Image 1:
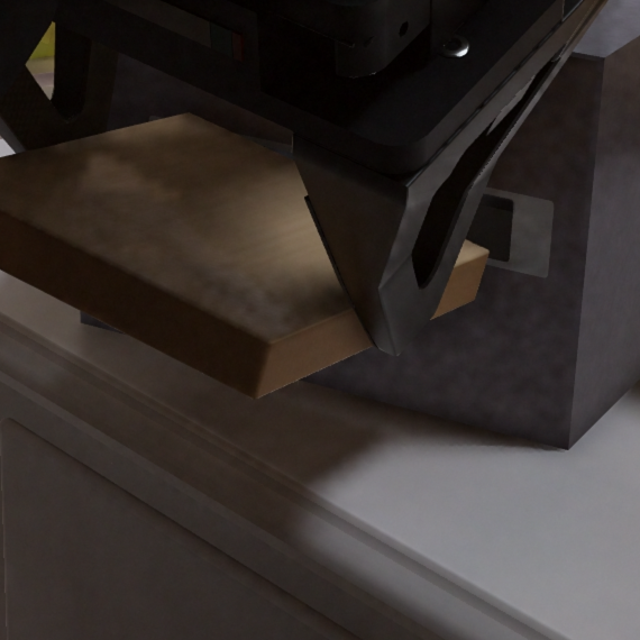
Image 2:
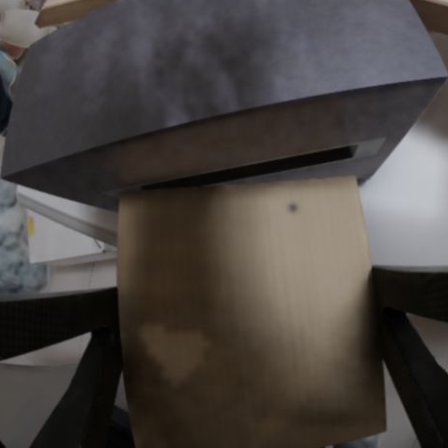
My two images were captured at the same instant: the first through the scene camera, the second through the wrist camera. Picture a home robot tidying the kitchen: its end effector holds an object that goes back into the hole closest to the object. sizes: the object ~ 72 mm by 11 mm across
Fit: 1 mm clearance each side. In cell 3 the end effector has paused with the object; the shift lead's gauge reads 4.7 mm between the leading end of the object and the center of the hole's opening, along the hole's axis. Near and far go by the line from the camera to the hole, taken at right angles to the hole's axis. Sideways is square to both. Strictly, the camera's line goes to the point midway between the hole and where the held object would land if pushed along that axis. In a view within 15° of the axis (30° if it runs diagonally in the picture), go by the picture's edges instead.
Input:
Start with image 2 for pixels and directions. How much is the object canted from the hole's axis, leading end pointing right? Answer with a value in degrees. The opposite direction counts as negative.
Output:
4
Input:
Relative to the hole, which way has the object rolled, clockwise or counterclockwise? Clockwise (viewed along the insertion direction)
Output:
Clockwise
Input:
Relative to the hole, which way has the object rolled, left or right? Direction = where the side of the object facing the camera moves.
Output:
Right
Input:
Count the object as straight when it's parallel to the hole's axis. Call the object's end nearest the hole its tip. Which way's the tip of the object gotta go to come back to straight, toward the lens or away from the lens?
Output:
Toward
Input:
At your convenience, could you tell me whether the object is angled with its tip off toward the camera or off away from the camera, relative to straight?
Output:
Away
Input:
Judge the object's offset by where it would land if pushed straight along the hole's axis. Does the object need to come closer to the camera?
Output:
Yes.
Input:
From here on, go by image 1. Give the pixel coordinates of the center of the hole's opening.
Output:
(341, 194)
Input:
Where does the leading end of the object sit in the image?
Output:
(328, 203)
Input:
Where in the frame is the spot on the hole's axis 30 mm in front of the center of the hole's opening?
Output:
(267, 239)
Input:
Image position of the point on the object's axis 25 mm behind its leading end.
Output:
(261, 225)
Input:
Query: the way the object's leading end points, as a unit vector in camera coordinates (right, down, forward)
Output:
[0.49, -0.21, 0.85]
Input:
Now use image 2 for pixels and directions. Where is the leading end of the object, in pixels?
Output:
(236, 189)
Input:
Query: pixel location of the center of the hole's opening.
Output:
(236, 174)
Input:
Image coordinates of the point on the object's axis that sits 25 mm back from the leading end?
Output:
(242, 272)
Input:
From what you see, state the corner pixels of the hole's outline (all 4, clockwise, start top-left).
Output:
(122, 189), (359, 143), (352, 157), (142, 197)
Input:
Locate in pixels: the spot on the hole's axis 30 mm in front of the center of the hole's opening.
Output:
(250, 273)
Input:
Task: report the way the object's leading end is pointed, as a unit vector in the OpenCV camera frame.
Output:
[-0.09, -0.91, 0.40]
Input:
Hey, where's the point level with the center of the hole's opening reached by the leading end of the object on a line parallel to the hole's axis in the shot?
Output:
(235, 174)
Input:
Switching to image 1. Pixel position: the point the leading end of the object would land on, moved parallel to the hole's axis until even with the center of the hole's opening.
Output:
(339, 196)
